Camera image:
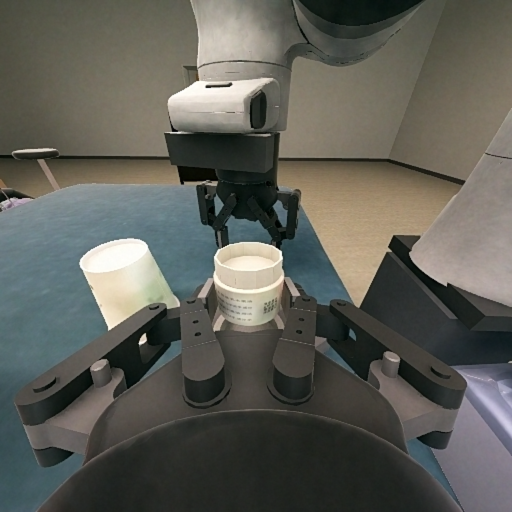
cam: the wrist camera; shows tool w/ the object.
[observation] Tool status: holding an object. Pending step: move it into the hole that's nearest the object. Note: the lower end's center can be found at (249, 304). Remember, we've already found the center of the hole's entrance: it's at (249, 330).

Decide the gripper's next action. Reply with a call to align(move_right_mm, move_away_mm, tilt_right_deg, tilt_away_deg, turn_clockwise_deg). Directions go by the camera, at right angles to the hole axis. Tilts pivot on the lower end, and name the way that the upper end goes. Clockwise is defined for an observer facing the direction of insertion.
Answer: align(-0.6, 0.1, 0, -10, 0)
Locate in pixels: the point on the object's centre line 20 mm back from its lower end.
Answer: (249, 283)
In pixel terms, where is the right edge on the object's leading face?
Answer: (279, 303)
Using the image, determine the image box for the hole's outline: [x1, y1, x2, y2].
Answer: [219, 307, 278, 360]
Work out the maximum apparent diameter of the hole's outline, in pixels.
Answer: 59
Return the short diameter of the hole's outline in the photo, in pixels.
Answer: 53
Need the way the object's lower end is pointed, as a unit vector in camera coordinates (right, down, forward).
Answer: [0.00, 0.90, 0.43]
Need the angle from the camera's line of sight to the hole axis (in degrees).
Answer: 33
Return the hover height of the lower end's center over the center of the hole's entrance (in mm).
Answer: 36.2
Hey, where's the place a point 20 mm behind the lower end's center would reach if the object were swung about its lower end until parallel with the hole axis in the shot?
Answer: (249, 286)
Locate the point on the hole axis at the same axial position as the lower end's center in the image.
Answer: (248, 304)
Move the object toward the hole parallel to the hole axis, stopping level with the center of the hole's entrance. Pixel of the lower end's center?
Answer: (249, 330)
